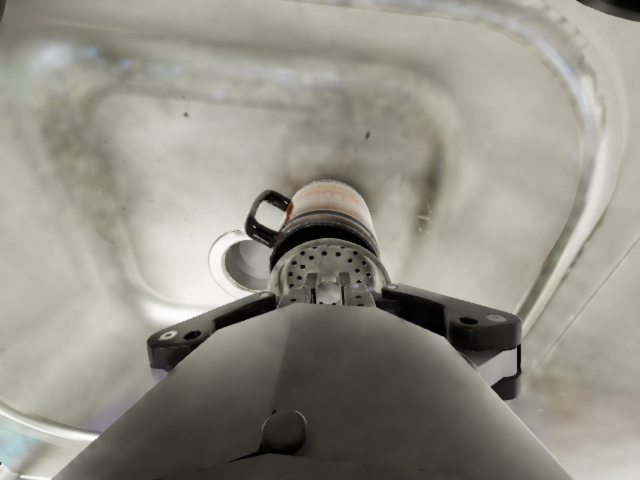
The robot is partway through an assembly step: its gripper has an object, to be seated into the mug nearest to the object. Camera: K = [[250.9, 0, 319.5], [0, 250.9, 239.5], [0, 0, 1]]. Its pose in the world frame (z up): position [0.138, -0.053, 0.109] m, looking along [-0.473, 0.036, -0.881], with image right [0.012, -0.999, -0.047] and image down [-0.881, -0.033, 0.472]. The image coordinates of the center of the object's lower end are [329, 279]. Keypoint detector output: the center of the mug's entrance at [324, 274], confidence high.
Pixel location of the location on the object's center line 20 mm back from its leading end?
[328, 295]
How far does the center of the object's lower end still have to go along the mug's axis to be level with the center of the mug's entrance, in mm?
6.5 mm
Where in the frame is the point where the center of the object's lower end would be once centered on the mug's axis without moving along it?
[324, 279]
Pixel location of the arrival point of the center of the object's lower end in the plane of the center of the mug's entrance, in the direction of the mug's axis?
[329, 274]
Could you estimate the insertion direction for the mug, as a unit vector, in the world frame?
[0.00, 0.00, -1.00]
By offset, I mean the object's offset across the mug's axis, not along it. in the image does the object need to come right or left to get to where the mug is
left
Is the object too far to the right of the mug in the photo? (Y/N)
Y
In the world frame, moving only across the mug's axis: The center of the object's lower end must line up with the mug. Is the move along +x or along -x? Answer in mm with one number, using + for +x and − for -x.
+0.2
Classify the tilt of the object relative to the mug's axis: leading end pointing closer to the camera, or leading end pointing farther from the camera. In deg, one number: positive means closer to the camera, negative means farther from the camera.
-4.7
